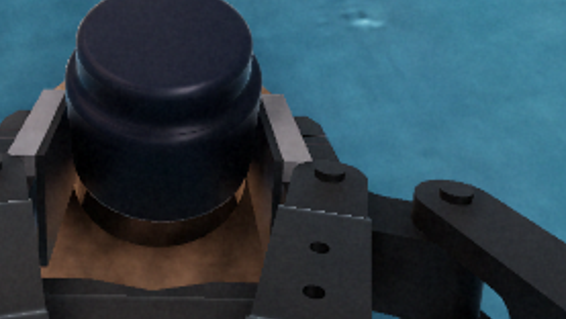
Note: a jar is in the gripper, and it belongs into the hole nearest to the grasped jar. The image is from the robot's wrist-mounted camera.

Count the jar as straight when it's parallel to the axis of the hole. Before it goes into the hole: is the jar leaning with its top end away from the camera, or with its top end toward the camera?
away
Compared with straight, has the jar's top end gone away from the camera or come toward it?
Away
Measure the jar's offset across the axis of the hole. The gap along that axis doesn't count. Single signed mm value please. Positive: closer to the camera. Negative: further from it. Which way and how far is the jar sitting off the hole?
2.4
